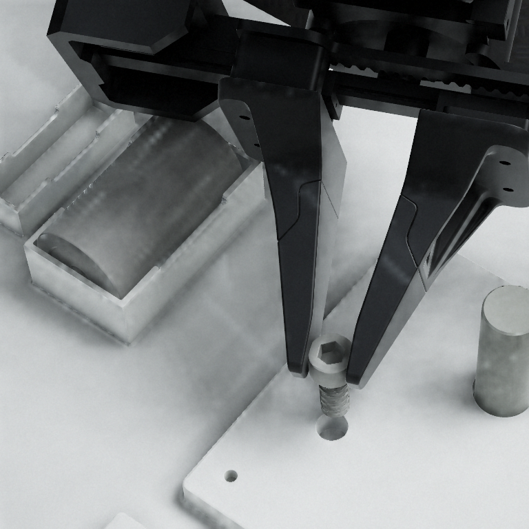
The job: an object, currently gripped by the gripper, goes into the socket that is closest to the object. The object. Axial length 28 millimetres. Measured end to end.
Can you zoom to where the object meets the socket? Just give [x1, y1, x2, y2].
[270, 320, 410, 460]
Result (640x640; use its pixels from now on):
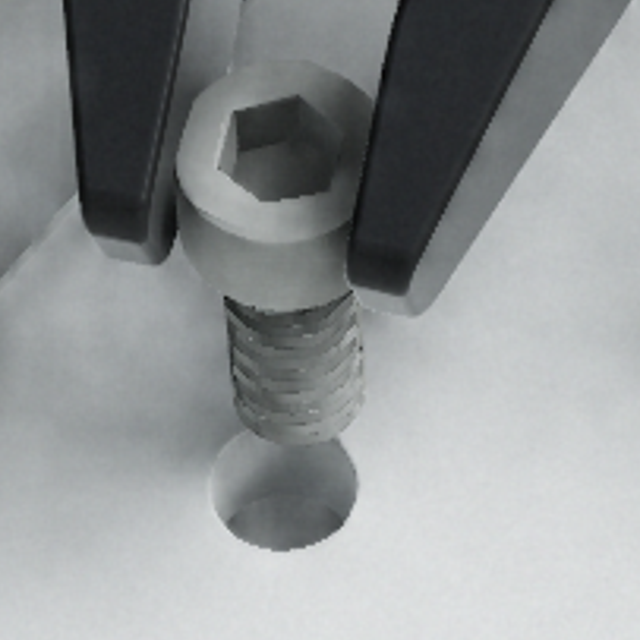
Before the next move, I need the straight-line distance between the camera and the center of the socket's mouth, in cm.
52.5 cm
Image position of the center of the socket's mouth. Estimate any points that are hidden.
[283, 485]
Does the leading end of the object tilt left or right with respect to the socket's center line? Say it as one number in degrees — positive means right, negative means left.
1.4
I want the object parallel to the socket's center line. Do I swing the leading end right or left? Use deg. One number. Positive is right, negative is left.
-1.4
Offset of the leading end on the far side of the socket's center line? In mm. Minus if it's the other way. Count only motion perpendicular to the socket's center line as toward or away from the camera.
4.0
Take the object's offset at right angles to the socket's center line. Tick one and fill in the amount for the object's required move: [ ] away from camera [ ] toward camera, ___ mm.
Toward camera, 4.0 mm
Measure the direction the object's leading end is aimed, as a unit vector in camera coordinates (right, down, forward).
[0.07, 0.57, 0.82]
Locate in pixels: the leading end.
[300, 393]
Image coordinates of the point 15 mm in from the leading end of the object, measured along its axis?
[290, 266]
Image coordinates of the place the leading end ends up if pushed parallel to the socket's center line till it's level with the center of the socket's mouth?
[301, 427]
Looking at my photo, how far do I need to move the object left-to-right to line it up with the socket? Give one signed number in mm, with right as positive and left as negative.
-1.2 mm
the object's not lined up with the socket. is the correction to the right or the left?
to the left
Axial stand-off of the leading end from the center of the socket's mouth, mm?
4.1 mm
